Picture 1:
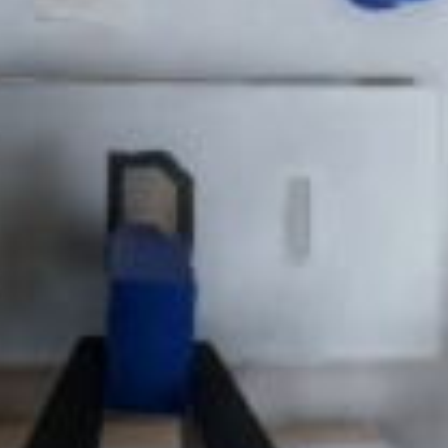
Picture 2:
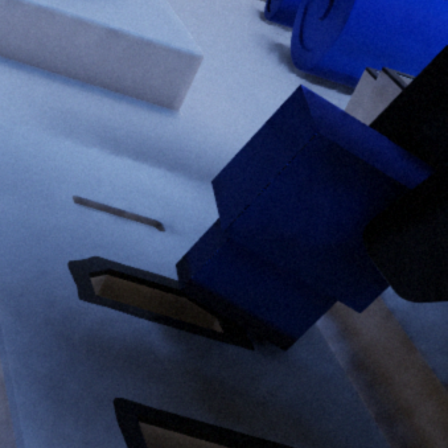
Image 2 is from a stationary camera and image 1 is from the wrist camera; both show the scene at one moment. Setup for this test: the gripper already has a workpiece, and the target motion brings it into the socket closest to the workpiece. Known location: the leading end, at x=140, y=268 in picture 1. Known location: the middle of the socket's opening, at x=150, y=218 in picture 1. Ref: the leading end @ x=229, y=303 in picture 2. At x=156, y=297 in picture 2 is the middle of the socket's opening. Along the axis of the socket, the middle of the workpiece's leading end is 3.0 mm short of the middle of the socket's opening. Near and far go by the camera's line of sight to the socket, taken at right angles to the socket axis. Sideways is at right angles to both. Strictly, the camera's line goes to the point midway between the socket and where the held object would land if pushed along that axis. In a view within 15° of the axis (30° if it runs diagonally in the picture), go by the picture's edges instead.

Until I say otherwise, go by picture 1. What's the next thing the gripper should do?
Tilt the workpiece's back end 9.4 degrees right and 13.1 degrees toward the top of the picture, pivoting on its leading end. Move the workpiece 2.4 mm right and 8.2 mm toward the top of the picture. Then guide it straight in.
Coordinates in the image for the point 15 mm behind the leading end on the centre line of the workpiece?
x=144, y=309
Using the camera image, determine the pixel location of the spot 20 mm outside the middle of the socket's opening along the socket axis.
x=179, y=237
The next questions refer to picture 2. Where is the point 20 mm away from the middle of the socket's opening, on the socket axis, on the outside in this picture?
x=222, y=160
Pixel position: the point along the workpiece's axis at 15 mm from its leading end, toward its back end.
x=310, y=220
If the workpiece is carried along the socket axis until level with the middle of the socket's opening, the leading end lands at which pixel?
x=219, y=323
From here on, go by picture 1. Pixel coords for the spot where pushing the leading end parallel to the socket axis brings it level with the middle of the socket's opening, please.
x=137, y=264
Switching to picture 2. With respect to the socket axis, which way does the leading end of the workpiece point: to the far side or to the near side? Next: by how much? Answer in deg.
Far side, 3.8 degrees
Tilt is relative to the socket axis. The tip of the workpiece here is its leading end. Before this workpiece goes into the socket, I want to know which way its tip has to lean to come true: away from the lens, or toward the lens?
Toward the lens
